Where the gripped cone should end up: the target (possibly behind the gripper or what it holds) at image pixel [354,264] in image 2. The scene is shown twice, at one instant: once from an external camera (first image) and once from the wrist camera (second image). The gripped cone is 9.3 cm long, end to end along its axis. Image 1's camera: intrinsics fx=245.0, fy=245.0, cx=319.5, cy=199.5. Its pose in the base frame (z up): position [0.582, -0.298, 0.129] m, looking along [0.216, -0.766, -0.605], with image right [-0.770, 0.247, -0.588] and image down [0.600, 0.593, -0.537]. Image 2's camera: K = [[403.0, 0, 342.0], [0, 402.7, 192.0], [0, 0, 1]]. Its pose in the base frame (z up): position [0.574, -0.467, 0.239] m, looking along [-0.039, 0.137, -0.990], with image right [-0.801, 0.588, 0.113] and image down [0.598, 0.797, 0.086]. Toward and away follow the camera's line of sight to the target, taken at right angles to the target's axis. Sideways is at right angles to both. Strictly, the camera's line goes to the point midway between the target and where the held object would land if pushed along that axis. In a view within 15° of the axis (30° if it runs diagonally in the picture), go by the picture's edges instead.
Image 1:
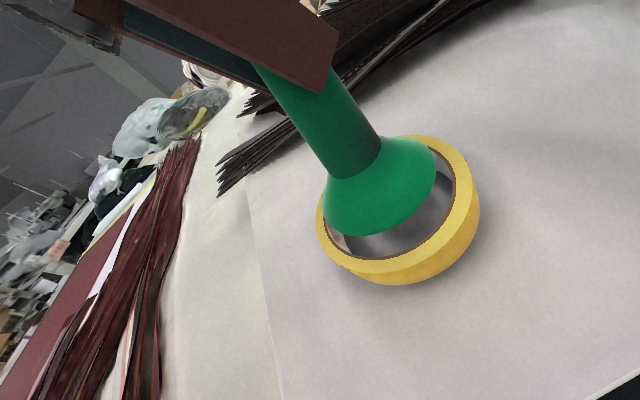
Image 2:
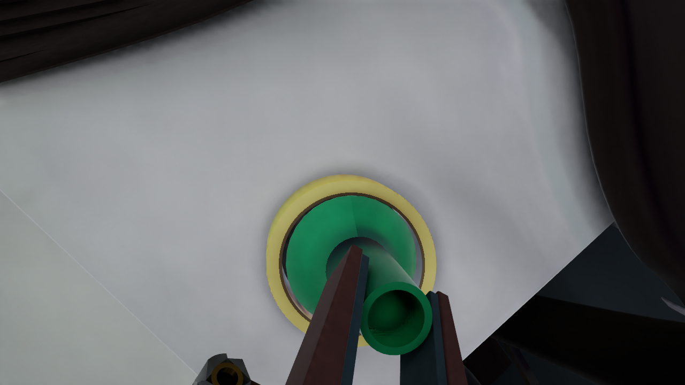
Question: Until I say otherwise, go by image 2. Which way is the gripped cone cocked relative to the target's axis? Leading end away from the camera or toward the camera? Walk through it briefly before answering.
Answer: Leading end at [351, 260]
50 mm back along its center line: [368, 285]
If it were straight, that would be at [368, 291]
The difference has a component of 4.1 px toward the camera
At about 2.34 px/mm, that's 4.1 / 2.34 = 1.8 mm
Its back end leans asin(1.8 / 50) = 2° that way, so its leading end points away from the camera
Answer: away
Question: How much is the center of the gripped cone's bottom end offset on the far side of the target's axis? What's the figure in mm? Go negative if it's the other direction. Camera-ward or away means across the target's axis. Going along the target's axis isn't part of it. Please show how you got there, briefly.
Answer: Image 2: leading end at [351, 260], target at [354, 264]
Image 1: leading end at [372, 183], target at [379, 194]
Let g be the gap along the axis, d the offset away from image 2's camera, and s the offset to the right in image 2
s ≈ -0.1 mm
In image 2 it looks -2.7 mm out along the axis: 0.29 g + 0.96 d = -2.7
In image 1 it looks 7.2 mm out along the axis: 0.7 g - 0.7 d - 0.12 s = 7.2
Solving: g = 5.7 mm, d = -4.5 mm
Answer: -4.5
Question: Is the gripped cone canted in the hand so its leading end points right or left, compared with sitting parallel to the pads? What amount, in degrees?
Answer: left, 1°
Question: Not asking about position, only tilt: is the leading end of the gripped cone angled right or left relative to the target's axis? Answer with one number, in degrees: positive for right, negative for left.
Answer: -2
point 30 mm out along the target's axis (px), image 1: [353, 161]
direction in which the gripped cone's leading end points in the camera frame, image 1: [0.57, 0.57, 0.59]
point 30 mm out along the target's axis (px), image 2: [363, 281]
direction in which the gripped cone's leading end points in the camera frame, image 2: [-0.12, -0.04, 0.99]
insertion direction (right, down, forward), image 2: [-0.11, -0.09, 0.99]
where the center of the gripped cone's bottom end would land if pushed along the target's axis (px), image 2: [350, 257]
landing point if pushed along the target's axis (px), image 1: [377, 189]
